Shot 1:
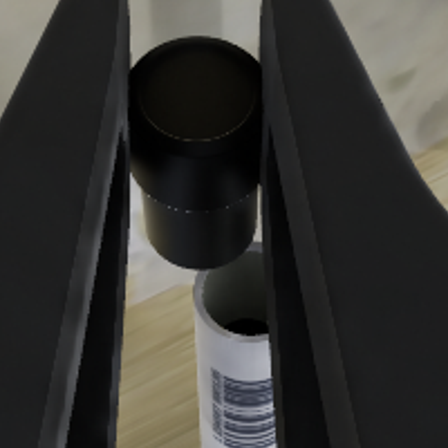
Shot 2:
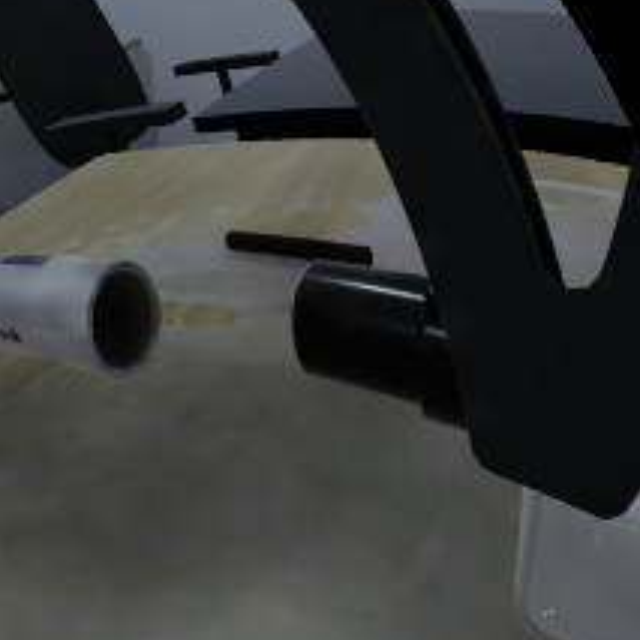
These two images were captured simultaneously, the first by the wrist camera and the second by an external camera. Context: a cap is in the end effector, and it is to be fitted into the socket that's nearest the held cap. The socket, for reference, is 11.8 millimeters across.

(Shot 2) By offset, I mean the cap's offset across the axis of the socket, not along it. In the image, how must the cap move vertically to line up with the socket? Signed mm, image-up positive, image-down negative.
-4.3 mm
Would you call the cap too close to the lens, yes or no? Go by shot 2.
No
